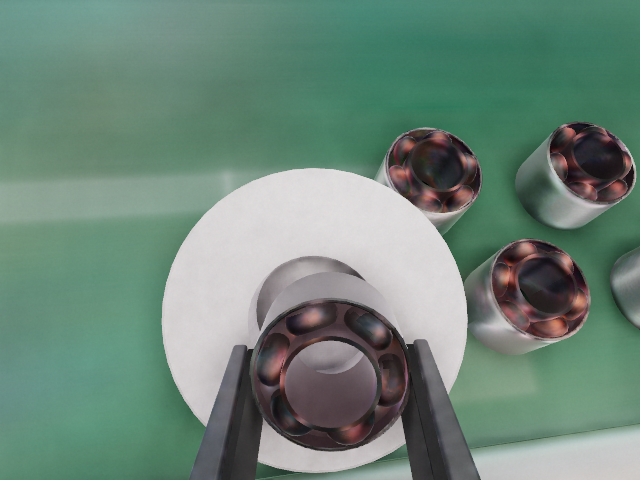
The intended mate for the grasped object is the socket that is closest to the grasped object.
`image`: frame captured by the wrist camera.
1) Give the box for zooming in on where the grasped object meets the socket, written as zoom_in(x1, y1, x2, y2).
zoom_in(170, 150, 500, 480)
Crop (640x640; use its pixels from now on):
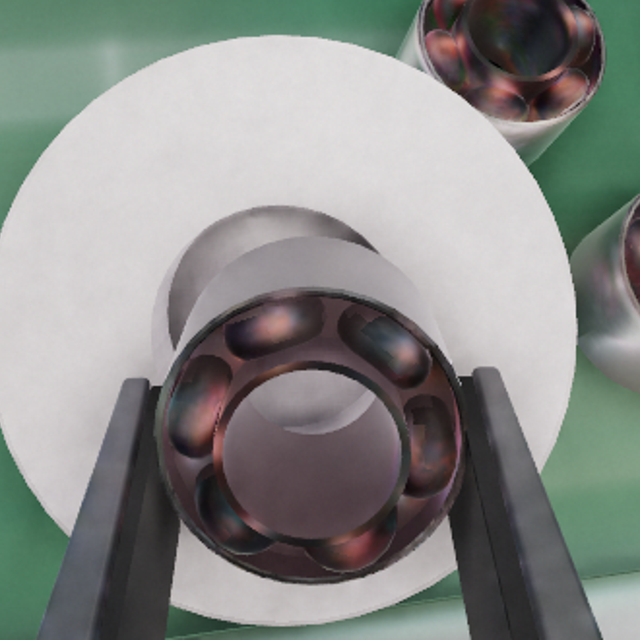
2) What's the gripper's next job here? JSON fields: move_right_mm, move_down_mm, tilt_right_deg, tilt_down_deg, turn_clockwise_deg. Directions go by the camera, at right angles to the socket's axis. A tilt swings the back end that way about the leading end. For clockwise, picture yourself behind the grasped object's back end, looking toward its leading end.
{"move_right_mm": -5.7, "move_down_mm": -4.1, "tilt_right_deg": 0, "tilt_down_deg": -8, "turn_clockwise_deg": 0}
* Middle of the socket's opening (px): (278, 333)
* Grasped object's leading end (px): (311, 363)
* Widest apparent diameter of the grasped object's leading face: 262 px
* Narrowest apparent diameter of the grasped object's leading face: 248 px
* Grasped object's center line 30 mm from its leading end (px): (311, 434)
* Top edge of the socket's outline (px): (278, 204)
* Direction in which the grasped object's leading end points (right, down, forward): [0.02, -0.16, 0.99]
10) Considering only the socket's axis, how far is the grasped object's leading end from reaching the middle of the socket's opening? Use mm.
Hard to tell when looking along the axis: probably 2 to 21 mm. A side view would settle it.
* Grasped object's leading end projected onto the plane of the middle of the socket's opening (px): (311, 356)
